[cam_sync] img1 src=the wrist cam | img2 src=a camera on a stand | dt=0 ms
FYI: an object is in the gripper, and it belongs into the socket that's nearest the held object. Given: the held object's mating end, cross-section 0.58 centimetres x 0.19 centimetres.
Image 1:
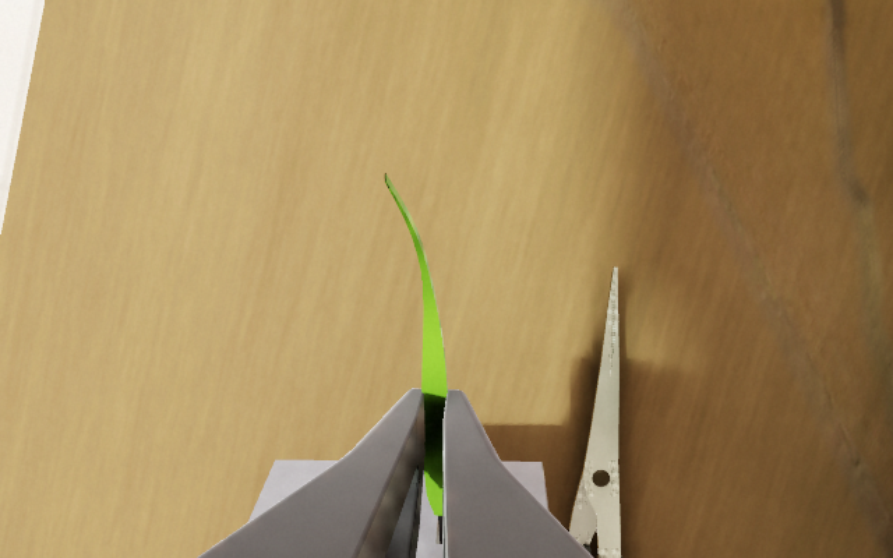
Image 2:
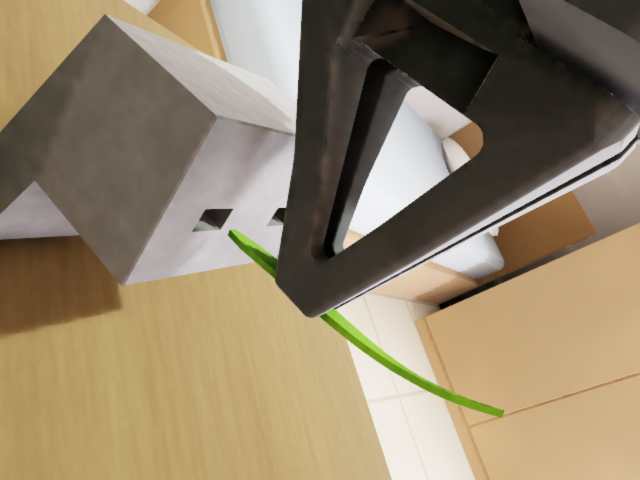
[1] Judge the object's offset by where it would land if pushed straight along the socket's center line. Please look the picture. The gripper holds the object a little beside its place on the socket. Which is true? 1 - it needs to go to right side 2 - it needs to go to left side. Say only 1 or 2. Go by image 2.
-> 2
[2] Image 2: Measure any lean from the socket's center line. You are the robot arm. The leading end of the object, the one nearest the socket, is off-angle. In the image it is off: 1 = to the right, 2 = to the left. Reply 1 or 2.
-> 2
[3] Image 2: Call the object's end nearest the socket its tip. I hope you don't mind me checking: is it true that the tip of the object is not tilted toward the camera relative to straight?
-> Yes
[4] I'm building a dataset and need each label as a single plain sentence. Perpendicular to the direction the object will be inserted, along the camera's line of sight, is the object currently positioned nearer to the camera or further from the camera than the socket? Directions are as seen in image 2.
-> It is positioned further from the camera.
